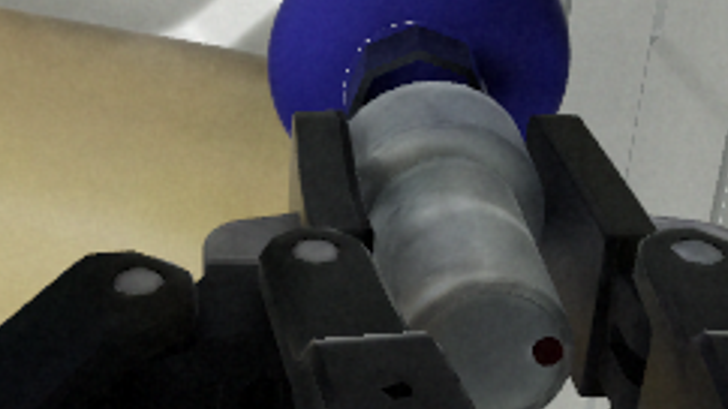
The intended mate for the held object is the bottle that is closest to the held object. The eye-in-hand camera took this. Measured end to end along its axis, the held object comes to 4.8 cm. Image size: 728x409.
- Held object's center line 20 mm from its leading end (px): (453, 238)
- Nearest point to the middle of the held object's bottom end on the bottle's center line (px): (424, 173)
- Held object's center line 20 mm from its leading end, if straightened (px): (433, 242)
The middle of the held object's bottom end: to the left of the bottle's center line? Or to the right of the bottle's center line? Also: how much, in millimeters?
0.3 mm right
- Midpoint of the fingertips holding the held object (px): (426, 175)
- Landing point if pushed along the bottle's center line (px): (421, 119)
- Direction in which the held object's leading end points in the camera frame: [-0.04, -0.39, 0.92]
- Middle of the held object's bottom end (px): (426, 173)
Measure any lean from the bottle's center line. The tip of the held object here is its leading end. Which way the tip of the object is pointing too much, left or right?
It points too much to the left.
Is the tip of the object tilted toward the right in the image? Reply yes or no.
no
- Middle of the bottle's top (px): (419, 119)
